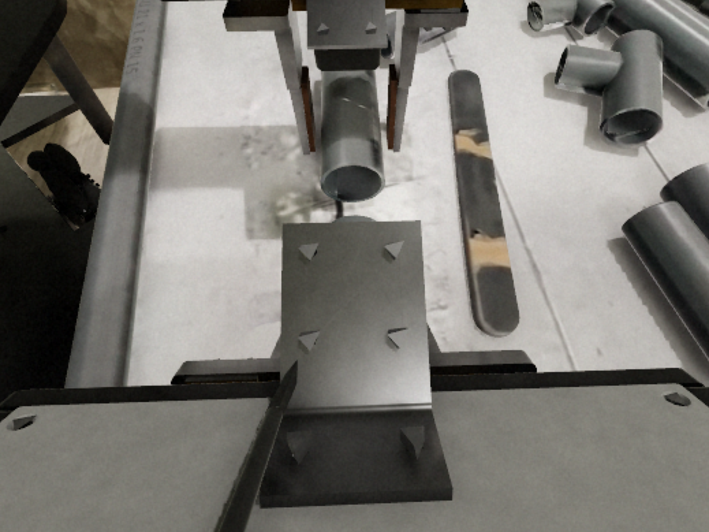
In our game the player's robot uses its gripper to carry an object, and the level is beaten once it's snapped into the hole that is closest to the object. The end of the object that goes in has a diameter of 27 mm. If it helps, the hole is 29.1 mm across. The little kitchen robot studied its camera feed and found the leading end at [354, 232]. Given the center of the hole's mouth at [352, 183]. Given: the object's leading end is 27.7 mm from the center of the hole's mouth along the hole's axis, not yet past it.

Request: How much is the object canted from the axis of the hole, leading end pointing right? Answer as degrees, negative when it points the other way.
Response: 1.0
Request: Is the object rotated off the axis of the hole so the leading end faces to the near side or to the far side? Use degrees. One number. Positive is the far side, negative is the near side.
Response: 5.1
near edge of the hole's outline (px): [352, 164]
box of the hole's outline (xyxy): [324, 164, 381, 199]
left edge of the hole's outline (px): [323, 184]
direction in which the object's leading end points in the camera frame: [-0.03, -0.78, 0.63]
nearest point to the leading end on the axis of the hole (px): [354, 230]
